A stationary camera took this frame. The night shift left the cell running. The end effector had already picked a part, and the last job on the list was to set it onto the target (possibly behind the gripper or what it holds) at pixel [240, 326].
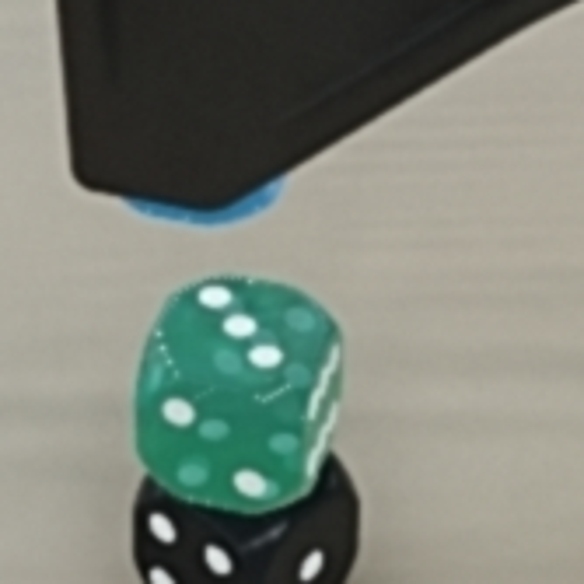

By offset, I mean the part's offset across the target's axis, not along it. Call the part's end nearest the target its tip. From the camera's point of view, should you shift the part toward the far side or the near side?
The near side
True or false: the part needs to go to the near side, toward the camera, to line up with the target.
True
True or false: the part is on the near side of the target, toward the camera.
False
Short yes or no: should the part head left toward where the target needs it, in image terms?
No
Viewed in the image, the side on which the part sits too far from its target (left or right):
Left
